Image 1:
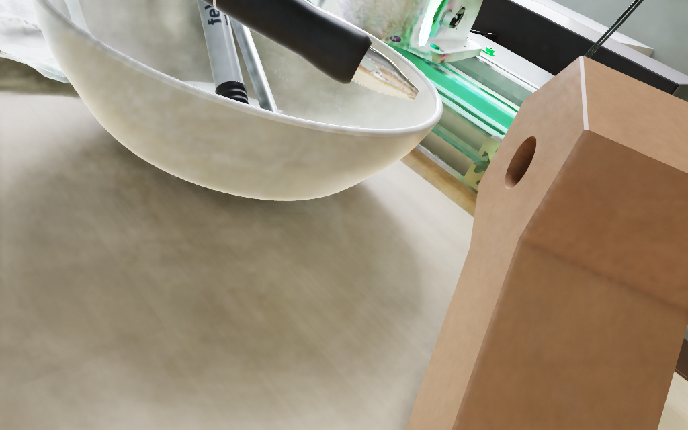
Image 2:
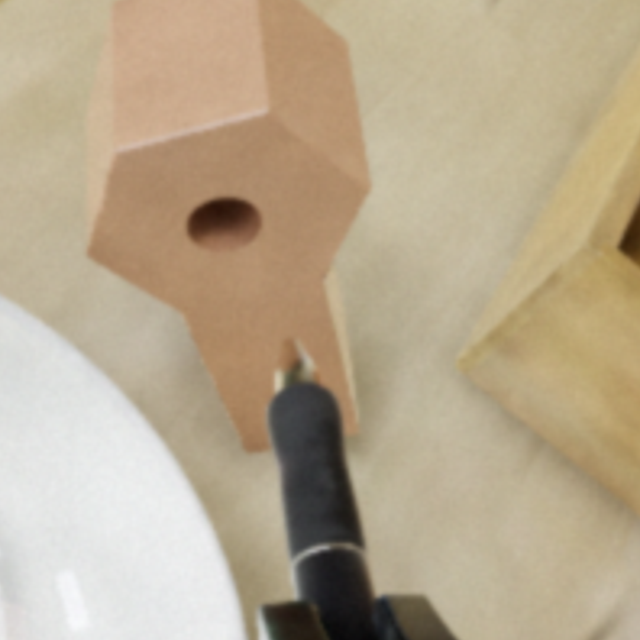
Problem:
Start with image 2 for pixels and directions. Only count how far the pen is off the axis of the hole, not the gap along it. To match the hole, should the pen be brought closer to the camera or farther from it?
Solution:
Farther
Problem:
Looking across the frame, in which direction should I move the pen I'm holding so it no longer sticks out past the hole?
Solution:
To the left.
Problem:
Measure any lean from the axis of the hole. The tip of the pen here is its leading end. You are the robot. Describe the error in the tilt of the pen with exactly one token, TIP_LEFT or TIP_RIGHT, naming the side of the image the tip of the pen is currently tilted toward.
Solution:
TIP_LEFT
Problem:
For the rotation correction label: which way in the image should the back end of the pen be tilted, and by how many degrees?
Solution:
Left, 2°
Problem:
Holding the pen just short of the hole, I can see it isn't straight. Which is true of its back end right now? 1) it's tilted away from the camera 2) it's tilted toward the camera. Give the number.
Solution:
2
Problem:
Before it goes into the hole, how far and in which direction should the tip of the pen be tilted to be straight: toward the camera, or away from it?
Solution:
7° toward the camera
